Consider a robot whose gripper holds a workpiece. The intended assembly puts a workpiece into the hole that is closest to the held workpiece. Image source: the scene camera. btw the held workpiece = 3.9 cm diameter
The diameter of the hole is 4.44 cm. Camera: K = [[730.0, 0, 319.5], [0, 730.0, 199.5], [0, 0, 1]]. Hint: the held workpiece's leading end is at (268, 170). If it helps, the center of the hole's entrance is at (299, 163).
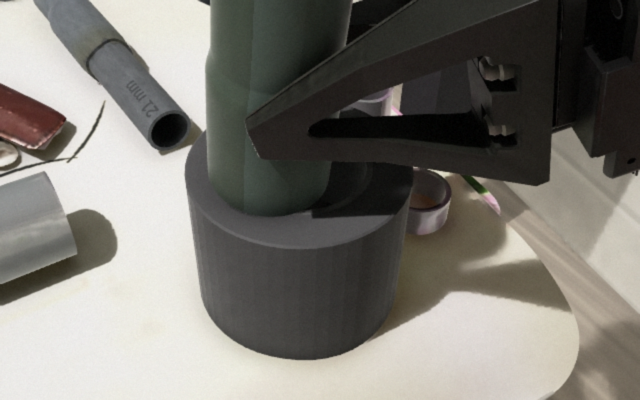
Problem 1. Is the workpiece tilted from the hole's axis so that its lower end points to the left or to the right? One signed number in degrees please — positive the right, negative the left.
-4
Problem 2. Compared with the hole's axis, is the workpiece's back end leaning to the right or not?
Yes
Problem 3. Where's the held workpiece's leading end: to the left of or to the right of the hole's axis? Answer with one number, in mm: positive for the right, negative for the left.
-10
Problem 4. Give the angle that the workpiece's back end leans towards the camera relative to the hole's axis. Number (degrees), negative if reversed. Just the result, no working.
8
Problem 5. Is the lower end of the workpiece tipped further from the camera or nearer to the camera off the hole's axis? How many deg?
8° further
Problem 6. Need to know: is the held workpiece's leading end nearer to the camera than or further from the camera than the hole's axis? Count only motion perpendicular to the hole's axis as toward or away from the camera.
Nearer
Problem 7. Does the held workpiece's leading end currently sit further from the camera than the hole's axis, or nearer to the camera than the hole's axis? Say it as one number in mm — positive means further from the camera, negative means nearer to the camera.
-6
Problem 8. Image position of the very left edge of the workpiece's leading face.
(207, 168)
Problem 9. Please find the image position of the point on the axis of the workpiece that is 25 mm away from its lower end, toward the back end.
(272, 114)
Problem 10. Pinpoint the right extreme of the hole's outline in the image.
(366, 163)
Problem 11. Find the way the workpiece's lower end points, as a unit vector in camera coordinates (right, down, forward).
[-0.10, 0.63, 0.77]
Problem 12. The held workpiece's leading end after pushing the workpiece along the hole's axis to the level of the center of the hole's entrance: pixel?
(269, 176)
